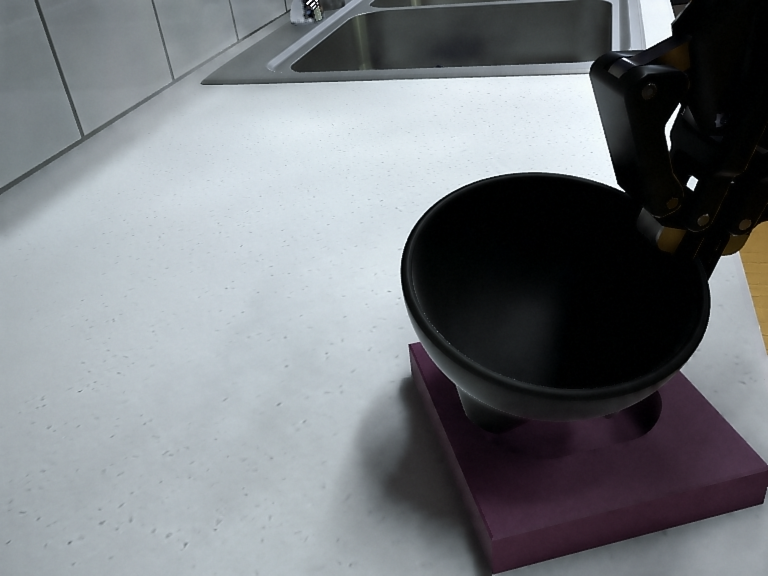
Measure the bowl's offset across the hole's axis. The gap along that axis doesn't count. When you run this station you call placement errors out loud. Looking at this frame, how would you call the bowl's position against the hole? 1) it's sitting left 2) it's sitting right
1

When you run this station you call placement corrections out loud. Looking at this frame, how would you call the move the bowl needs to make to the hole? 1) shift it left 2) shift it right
2

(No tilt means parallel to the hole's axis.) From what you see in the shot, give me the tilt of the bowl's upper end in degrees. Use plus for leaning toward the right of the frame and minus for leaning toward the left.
8°

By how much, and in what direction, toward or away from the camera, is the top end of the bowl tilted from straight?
16° toward the camera

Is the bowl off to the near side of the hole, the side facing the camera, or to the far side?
far

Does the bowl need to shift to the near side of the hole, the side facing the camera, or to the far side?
near
